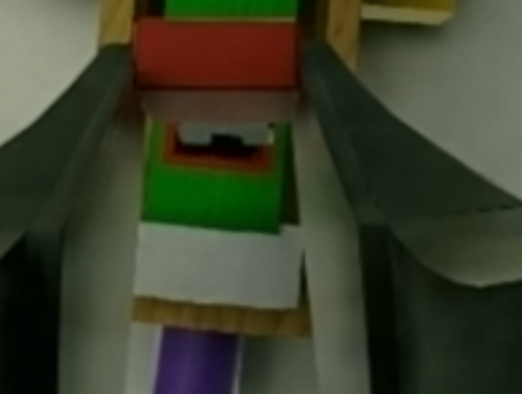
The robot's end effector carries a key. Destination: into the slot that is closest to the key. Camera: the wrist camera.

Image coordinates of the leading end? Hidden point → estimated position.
[227, 134]
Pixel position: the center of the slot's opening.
[218, 141]
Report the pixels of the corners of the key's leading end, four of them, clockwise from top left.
[187, 124], [268, 125], [268, 143], [187, 143]
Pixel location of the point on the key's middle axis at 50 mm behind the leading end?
[217, 57]
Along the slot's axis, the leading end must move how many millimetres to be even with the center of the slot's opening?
Unclear when looking along the axis: probably 17 to 39 mm. A side view would help.
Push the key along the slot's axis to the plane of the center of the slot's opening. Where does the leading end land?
[226, 140]
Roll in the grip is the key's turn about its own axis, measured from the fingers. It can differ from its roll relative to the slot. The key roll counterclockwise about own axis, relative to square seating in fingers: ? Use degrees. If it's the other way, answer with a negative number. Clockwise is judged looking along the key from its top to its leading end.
-1
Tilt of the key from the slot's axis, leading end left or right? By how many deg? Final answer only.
right, 2°
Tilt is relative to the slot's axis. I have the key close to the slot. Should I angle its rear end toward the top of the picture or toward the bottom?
Bottom
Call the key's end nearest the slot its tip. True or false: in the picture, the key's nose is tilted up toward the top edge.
False
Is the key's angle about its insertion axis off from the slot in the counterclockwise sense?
Yes.
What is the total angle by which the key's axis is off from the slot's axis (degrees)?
10°
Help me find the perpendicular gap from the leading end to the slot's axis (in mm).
1.6 mm
